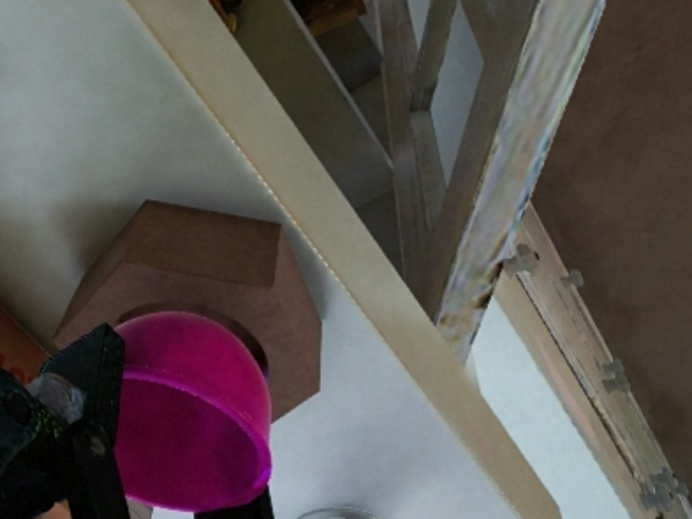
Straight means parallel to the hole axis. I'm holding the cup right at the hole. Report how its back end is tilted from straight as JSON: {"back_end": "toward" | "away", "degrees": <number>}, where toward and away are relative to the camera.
{"back_end": "away", "degrees": 4}

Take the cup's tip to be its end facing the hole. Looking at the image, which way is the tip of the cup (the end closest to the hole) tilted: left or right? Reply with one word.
right

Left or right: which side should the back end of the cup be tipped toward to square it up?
Right

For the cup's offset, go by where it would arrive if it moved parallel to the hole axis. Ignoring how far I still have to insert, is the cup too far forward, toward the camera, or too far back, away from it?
It's too far forward.

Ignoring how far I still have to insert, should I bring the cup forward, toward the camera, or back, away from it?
I should bring it back.
